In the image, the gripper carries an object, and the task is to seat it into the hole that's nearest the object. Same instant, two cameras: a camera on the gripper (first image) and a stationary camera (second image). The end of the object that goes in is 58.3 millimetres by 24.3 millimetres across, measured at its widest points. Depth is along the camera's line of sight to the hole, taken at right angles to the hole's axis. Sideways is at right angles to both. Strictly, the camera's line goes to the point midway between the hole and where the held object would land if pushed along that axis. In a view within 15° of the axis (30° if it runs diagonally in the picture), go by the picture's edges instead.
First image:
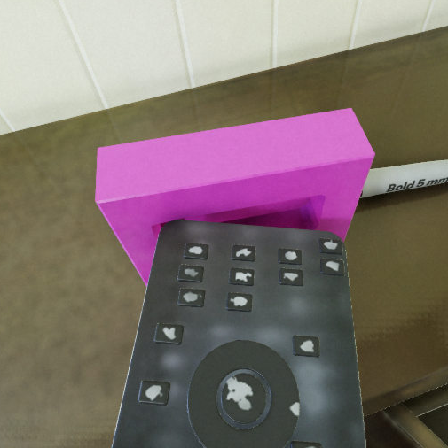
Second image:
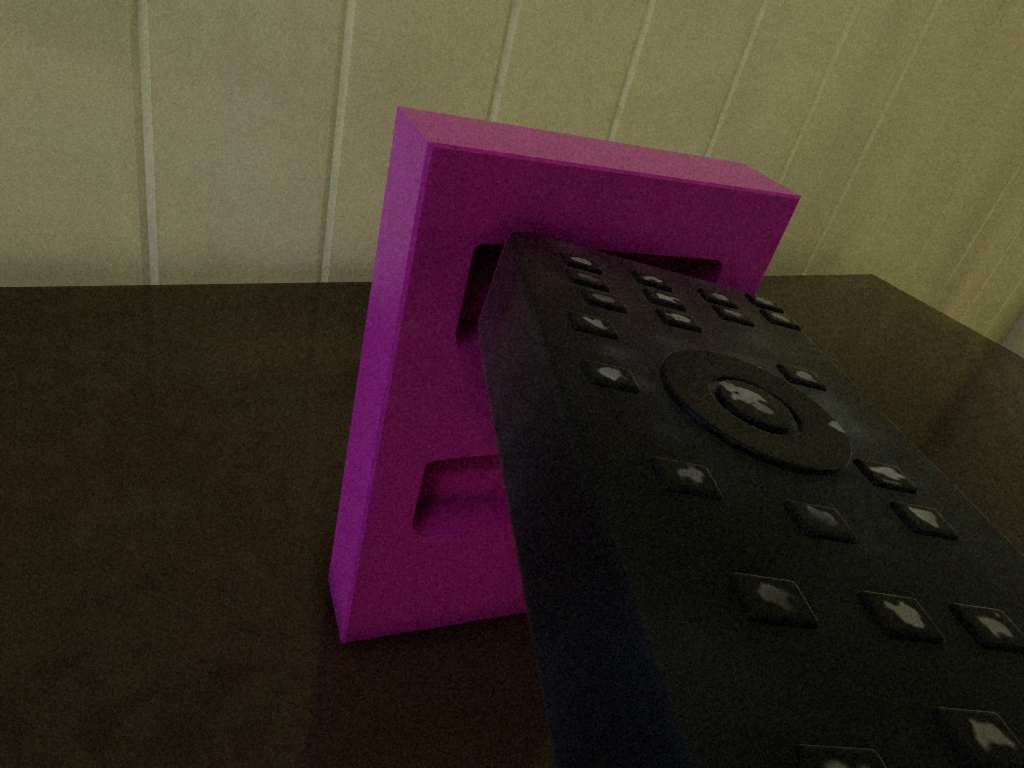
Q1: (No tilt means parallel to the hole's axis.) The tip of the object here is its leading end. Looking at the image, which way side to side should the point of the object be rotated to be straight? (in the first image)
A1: Left

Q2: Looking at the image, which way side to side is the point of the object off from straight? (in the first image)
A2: Right

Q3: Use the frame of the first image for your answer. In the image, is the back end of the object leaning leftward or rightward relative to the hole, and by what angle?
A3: Leftward, 14°

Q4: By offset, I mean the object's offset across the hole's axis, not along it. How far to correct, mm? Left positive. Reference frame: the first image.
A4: 2.4 mm

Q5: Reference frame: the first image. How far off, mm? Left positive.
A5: -2.4 mm

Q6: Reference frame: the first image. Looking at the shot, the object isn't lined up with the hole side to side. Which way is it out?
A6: Right

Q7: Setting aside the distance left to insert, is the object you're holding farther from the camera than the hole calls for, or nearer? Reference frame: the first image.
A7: Nearer

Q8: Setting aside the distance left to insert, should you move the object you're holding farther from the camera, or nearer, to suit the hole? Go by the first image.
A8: Farther

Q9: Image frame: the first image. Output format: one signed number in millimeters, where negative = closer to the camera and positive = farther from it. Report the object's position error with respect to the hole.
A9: -2.7

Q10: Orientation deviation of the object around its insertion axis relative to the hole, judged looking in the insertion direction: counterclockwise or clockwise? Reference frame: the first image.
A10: clockwise

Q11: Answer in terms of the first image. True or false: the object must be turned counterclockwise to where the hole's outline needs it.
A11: True

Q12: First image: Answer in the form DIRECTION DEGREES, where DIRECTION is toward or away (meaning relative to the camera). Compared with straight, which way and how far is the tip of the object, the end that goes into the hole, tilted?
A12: away 2
